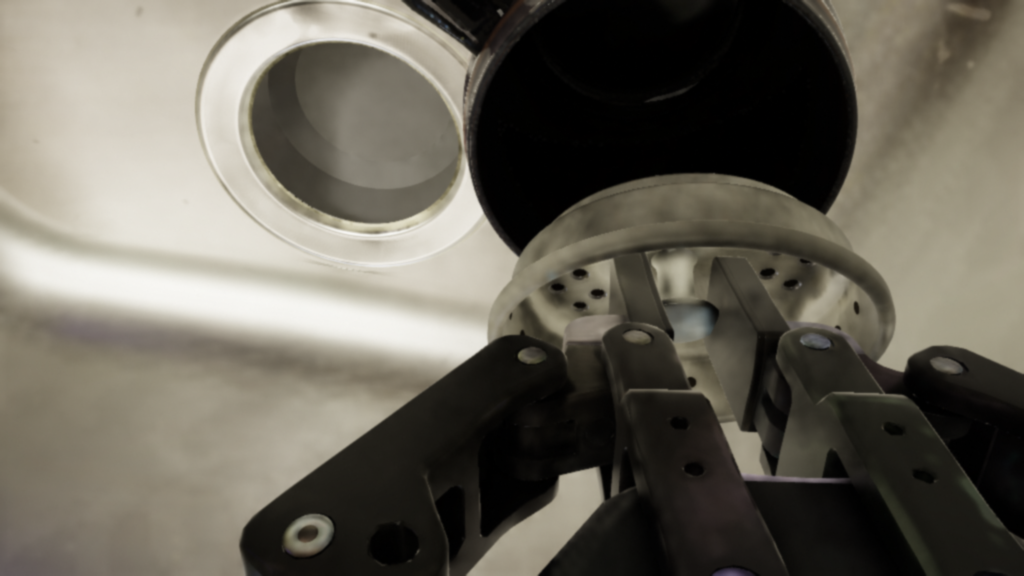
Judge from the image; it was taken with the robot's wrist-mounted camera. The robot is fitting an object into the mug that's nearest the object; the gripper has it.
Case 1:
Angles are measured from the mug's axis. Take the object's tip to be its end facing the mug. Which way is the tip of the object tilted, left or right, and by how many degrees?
Right, 4 degrees

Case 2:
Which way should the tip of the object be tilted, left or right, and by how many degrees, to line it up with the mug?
Left, 4 degrees

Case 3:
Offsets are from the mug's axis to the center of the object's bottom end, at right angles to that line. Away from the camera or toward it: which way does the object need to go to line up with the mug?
toward

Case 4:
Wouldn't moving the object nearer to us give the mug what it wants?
Yes

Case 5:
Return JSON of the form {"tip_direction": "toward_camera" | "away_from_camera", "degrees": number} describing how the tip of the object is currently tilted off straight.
{"tip_direction": "toward_camera", "degrees": 17}
